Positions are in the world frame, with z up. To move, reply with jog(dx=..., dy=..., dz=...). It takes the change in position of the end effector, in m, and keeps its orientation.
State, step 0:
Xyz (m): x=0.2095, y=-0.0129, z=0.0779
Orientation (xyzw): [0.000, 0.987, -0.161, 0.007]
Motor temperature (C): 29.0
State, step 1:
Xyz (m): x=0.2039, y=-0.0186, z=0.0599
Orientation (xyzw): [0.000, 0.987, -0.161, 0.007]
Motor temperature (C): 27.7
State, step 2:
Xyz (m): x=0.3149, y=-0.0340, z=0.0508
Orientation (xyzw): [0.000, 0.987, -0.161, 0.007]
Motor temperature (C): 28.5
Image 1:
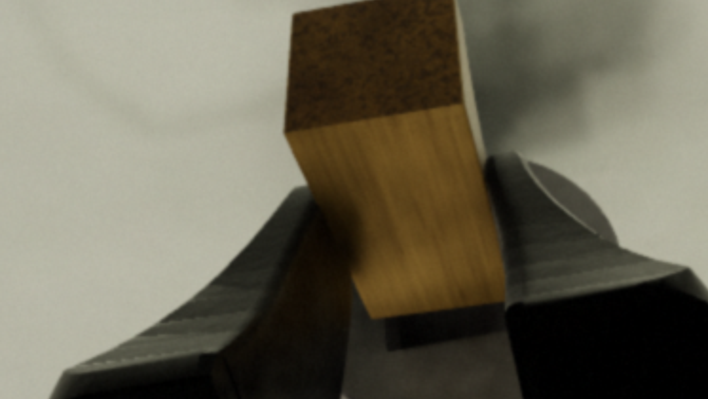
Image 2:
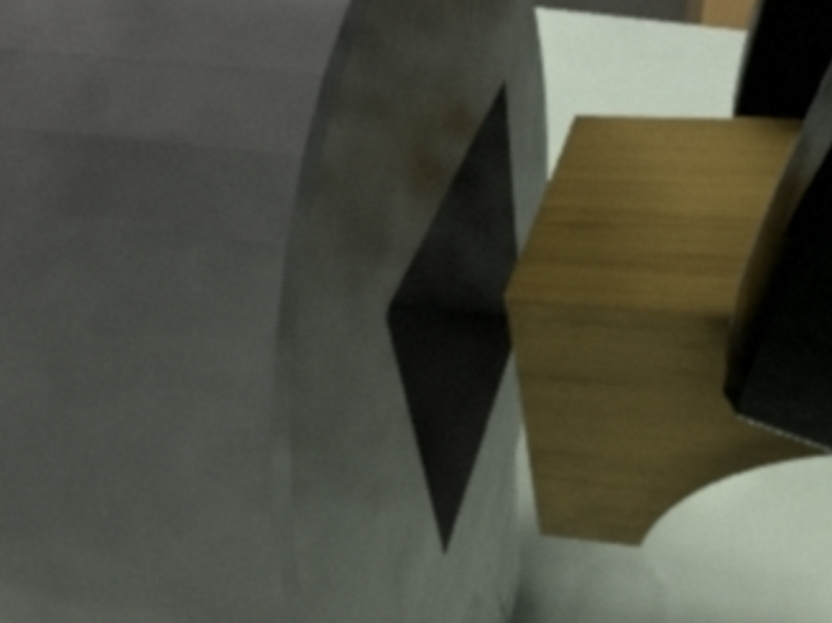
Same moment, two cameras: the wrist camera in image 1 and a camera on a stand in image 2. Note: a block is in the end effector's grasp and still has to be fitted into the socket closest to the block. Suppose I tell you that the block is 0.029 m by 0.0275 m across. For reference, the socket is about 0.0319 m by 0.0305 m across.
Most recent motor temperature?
28.5 C

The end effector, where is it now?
x=0.3149, y=-0.0340, z=0.0508

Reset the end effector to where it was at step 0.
jog(dx=-0.1054, dy=0.0211, dz=0.0271)
